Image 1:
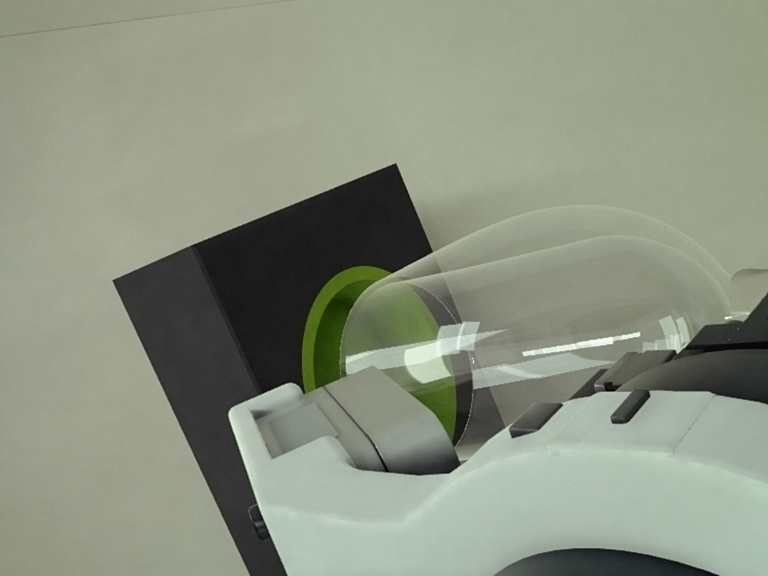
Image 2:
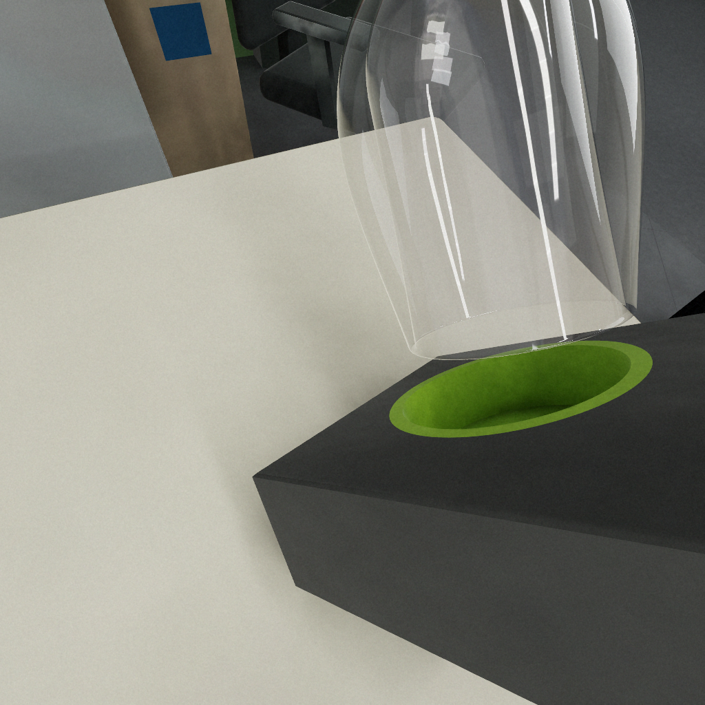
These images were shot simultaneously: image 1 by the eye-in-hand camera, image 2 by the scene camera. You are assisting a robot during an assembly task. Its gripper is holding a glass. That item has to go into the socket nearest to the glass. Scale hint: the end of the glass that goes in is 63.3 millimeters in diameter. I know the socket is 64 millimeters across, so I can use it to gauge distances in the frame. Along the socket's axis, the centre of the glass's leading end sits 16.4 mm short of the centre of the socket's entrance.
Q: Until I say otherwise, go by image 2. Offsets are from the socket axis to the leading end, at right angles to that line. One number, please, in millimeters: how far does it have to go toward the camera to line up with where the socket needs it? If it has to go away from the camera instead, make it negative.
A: -5.5 mm
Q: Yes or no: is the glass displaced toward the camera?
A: Yes
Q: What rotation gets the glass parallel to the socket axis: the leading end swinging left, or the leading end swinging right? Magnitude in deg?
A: right, 5.0 degrees
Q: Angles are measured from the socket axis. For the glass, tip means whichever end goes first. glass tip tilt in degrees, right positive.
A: -5.0
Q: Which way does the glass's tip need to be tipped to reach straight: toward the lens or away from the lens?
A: Toward the lens, by 2.2°.
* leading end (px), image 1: (412, 372)
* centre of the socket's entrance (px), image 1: (386, 378)
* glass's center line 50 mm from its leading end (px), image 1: (556, 346)
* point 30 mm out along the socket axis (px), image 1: (465, 361)
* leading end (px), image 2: (510, 327)
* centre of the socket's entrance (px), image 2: (503, 381)
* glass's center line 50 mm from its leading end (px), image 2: (475, 139)
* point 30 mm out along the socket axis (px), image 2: (475, 286)
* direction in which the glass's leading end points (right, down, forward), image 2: [0.26, 0.95, 0.19]
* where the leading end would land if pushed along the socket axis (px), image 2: (526, 382)
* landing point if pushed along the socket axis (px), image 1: (370, 382)
